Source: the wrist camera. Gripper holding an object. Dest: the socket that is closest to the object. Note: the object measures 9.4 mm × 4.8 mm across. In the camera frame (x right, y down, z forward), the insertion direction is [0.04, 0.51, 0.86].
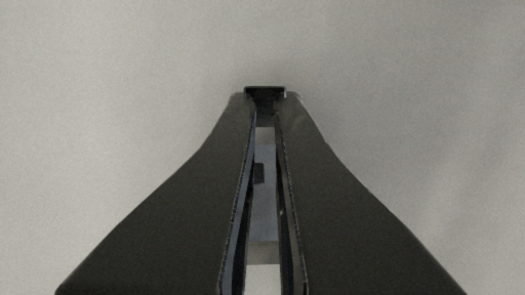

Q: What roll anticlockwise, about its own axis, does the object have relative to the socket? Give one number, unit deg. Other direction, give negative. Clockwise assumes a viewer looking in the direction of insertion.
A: -2
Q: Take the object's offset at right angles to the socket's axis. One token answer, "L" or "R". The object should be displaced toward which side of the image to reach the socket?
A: L
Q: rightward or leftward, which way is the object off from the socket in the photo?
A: rightward
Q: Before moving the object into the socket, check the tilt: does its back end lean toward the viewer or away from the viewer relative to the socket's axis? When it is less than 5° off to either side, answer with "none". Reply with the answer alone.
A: toward
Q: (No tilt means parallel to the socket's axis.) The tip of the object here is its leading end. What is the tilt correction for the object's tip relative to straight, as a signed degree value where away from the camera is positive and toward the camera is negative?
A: -8°
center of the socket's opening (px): x=244, y=173
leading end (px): x=266, y=134
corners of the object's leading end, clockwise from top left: x=248, y=125, x=284, y=125, x=285, y=143, x=247, y=143
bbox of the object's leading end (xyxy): [247, 125, 285, 143]
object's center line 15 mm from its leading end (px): x=265, y=107
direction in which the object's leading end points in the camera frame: [0.02, 0.38, 0.92]
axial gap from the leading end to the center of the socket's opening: 1.96 cm
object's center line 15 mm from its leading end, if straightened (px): x=264, y=99
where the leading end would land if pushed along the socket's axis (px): x=268, y=171
